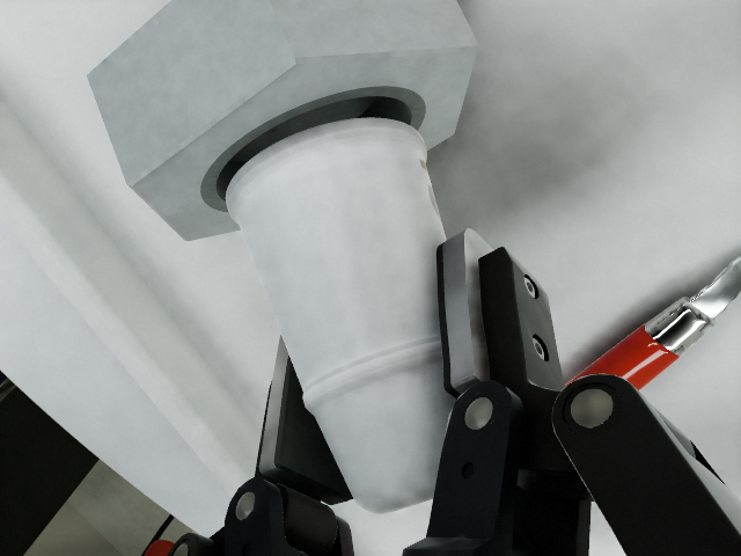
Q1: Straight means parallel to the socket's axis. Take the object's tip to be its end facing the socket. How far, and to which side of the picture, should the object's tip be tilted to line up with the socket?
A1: 4.6° to the left
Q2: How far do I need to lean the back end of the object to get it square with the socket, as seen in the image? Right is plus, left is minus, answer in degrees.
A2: 4.6°
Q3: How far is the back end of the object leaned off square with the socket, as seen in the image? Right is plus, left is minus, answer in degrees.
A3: -4.6°
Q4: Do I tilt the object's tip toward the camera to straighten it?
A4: Yes.
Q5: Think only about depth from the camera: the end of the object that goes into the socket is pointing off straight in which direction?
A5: Away from the camera
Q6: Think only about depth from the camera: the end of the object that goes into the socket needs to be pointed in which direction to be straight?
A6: Toward the camera
